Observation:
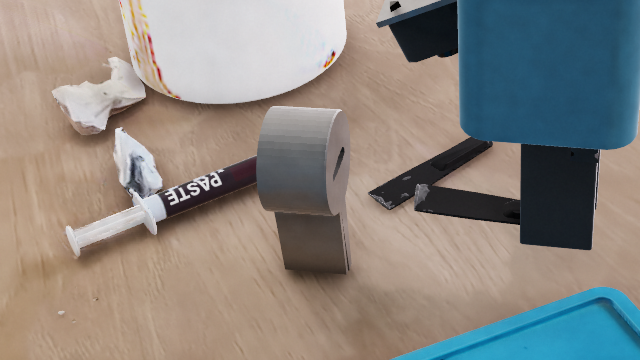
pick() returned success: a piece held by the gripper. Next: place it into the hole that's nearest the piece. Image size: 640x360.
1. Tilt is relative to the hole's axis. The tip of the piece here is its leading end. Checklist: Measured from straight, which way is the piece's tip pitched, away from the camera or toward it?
The tip is pitched 3° toward the camera.
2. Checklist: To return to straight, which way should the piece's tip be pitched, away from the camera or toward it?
The tip should be pitched 3° away from the camera.
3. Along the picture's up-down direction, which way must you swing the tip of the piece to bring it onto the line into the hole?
Downward
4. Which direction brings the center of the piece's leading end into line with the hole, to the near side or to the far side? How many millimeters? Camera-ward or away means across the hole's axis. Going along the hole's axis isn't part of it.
3.3 mm to the near side
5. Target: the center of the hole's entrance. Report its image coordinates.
(338, 162)
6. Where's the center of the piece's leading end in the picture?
(413, 196)
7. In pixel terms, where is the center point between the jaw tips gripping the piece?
(558, 222)
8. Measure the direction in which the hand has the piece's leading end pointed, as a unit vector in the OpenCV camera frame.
[-0.97, -0.14, 0.19]
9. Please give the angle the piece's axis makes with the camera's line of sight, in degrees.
83
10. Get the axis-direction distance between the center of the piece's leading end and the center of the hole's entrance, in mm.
26.7
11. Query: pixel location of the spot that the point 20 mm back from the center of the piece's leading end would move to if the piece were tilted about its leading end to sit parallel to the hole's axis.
(470, 200)
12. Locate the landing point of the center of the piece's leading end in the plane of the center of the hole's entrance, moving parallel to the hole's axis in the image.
(338, 190)
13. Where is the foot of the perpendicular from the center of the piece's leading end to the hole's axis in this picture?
(413, 167)
